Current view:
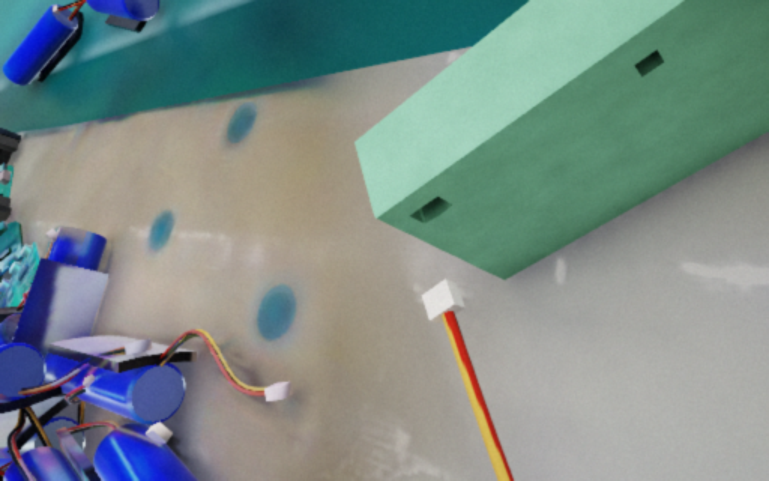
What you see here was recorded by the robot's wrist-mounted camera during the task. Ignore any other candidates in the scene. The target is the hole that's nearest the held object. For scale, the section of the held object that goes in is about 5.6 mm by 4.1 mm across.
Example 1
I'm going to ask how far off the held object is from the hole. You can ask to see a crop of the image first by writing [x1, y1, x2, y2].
[290, 100, 670, 480]
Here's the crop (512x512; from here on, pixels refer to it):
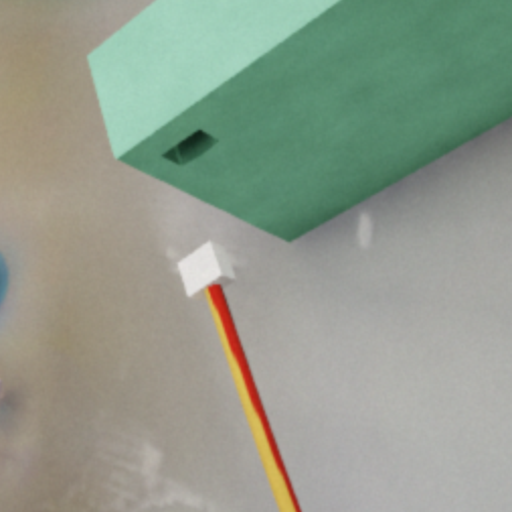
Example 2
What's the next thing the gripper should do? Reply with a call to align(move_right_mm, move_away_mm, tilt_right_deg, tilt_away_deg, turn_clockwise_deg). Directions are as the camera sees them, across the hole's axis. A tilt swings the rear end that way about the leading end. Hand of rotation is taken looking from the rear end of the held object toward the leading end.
align(2.8, -6.4, 2, 7, 3)
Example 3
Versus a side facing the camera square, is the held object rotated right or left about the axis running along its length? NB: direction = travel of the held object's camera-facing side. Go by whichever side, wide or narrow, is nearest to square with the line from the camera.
Left
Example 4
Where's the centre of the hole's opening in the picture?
[191, 148]
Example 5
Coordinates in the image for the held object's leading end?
[202, 254]
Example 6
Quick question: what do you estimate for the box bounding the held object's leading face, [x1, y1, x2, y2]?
[177, 239, 227, 269]
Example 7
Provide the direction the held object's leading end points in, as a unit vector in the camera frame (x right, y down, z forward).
[-0.17, -0.76, 0.63]
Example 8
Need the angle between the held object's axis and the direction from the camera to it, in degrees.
57
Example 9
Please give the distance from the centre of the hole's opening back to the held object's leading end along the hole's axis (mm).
11.7
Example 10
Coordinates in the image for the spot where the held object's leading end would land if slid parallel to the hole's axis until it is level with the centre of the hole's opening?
[178, 180]
